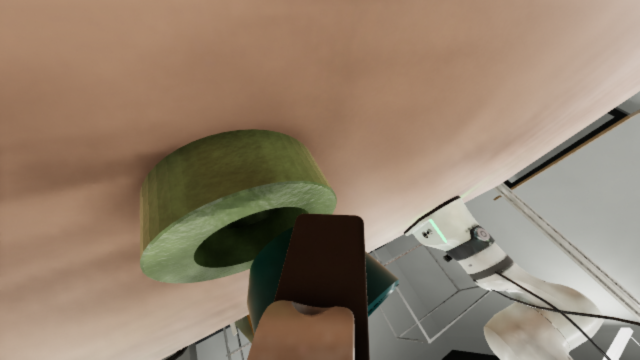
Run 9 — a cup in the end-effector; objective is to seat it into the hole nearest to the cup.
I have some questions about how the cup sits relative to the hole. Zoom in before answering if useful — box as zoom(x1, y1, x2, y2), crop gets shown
zoom(120, 50, 430, 360)
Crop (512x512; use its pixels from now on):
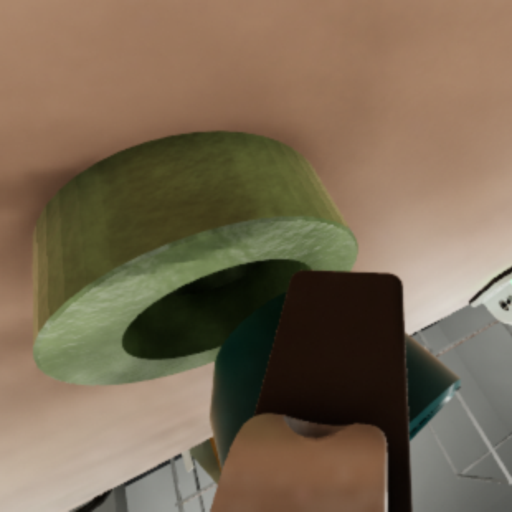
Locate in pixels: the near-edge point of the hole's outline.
(209, 274)
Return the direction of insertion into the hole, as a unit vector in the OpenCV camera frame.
[-0.44, -0.76, 0.48]
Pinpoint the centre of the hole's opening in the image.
(230, 313)
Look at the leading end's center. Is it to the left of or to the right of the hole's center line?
right
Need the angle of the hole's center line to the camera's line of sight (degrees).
69
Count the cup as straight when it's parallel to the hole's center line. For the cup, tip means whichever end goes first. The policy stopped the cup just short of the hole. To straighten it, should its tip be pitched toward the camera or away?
Its tip should be pitched toward the camera.
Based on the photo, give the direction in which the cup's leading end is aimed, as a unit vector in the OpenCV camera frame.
[-0.59, -0.58, 0.56]
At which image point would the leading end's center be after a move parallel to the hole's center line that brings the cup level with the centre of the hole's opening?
(267, 299)
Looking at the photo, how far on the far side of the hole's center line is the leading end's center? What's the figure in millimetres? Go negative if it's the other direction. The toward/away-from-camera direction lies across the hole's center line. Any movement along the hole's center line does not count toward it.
2.0
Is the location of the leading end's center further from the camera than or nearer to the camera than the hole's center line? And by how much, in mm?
2.0 mm further
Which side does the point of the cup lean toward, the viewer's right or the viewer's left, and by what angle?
The viewer's left, 10°
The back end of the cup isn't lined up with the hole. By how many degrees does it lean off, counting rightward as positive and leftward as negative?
+10°
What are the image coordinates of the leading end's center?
(280, 333)
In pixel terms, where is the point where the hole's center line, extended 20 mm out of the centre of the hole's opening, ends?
(249, 373)
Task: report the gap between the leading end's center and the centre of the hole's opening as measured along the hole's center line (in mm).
12.5
